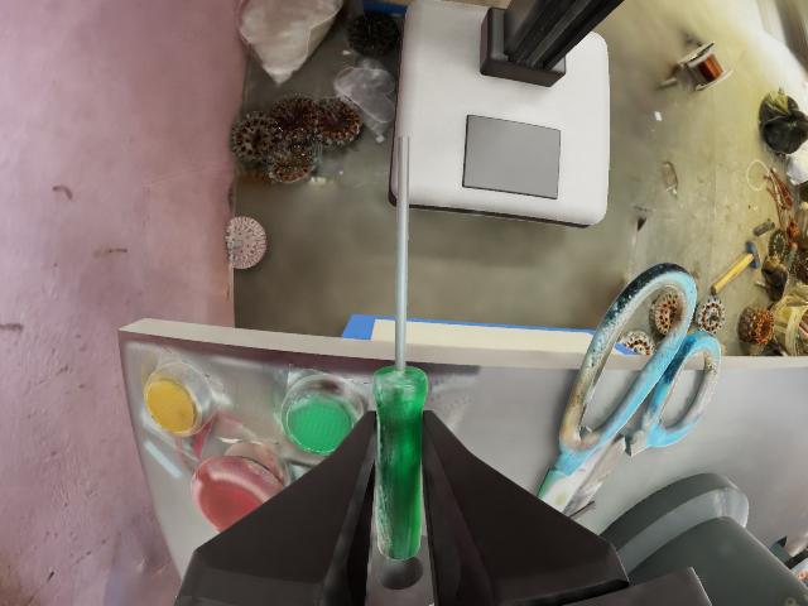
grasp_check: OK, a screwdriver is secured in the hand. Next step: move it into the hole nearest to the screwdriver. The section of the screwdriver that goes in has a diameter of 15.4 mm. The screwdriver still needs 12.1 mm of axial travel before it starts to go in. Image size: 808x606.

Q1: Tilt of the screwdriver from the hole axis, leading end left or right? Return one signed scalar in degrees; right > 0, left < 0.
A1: -13

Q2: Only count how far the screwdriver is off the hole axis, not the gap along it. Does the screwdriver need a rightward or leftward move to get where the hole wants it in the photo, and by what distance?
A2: Leftward, 2.3 mm

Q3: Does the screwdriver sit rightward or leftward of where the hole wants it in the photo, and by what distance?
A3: Rightward, 2.3 mm
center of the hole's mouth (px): (399, 571)
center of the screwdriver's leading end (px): (399, 552)
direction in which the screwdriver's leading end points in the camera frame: [-0.01, 0.98, 0.19]
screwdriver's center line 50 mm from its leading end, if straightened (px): (362, 445)
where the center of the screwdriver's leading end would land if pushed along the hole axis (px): (406, 570)
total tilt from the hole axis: 13 degrees
